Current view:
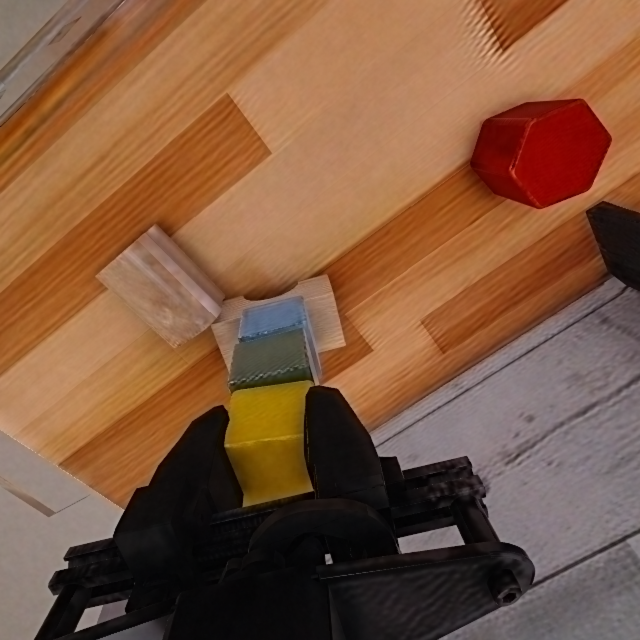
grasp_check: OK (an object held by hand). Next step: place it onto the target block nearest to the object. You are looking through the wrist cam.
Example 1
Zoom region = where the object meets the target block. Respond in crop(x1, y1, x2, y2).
crop(160, 310, 370, 520)
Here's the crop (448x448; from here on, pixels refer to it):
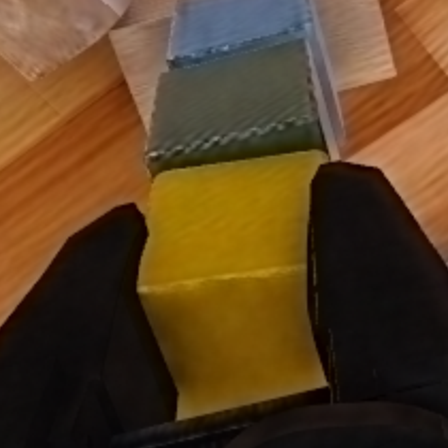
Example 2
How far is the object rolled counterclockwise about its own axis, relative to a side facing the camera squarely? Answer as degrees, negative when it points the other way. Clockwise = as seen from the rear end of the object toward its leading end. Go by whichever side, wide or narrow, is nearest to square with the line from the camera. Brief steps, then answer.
Across its leading end, its midline runs from (171, 241) to (336, 217)
Square to the camera, that would run from (170, 228) to (337, 230)
So it's rolled about 10° counterclockwise
=> +10
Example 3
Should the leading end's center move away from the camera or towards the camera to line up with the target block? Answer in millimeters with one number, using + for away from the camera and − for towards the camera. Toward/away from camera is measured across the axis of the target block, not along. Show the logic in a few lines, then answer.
Leading end at (254, 229), target block at (253, 207)
Gap along the axis ≈ 1.2 mm
Pushed straight on, it lands at (254, 225)
Its miss has a component of 17.8 px away from the camera
Scale that way ≈ 4.77 px/mm
Offset = 17.8 / 4.77 = 3.7 mm
=> -3.7
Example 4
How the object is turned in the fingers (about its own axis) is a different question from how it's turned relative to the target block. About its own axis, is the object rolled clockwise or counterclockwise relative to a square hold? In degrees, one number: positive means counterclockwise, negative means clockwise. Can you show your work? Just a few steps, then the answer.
Across its leading end, its midline runs from (171, 241) to (336, 217)
Square in the fingers, that would run from (173, 248) to (334, 210)
So it's rolled about 6° clockwise
=> -6
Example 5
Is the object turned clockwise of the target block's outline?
Yes.
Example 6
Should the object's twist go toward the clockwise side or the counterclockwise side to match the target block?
counterclockwise
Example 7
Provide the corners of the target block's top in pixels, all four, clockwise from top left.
(139, 158), (318, 113), (358, 252), (194, 293)
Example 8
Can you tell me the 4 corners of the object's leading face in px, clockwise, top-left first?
(154, 169), (325, 145), (346, 284), (187, 307)
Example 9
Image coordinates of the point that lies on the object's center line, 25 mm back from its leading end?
(251, 337)
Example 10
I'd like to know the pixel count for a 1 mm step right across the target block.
5.9
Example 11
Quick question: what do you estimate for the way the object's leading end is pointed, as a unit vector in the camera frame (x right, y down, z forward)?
[-0.07, -0.42, 0.91]
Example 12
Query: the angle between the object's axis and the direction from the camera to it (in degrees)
38 degrees
